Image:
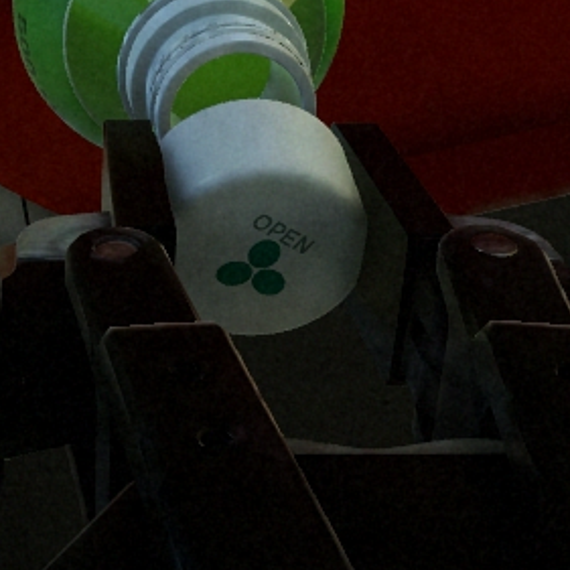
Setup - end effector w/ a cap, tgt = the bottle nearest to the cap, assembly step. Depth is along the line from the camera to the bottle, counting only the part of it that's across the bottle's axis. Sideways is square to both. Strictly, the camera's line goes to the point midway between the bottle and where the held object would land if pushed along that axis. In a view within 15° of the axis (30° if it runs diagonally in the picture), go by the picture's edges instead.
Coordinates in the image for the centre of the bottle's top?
(237, 117)
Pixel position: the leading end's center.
(243, 181)
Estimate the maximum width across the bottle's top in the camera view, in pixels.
164 px
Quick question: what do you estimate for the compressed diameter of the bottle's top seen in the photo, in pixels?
146 px
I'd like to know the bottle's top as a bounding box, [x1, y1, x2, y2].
[158, 41, 317, 189]
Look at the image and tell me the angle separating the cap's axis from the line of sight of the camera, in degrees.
37°
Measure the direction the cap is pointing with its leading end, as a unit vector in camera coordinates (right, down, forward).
[-0.01, -0.53, 0.85]
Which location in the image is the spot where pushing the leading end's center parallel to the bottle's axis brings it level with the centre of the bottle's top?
(228, 150)
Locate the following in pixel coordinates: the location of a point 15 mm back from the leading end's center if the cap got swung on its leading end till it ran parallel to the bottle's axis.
(266, 229)
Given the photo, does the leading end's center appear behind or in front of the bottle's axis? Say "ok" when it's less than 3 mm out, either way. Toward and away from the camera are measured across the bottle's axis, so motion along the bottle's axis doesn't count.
Behind
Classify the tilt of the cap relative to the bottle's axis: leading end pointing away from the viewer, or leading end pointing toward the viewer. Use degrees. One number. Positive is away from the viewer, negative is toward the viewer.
-8
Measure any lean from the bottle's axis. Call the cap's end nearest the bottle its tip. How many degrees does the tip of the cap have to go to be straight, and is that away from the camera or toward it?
8°, away from the camera
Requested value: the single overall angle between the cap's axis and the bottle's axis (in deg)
11°
